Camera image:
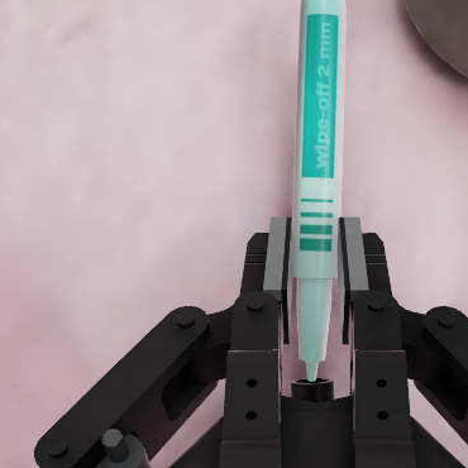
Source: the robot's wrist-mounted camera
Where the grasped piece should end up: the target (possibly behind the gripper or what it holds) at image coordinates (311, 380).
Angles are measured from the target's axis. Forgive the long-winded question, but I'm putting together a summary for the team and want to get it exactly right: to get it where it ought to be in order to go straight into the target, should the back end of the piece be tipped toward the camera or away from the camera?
Away

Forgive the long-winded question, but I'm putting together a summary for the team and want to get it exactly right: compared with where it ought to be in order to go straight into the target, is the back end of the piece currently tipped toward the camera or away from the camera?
Toward

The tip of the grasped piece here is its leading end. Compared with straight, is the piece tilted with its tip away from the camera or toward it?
It's tilted with its tip away from the camera.

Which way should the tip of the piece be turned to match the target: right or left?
Right

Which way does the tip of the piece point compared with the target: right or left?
Left

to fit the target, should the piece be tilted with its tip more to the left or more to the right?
right
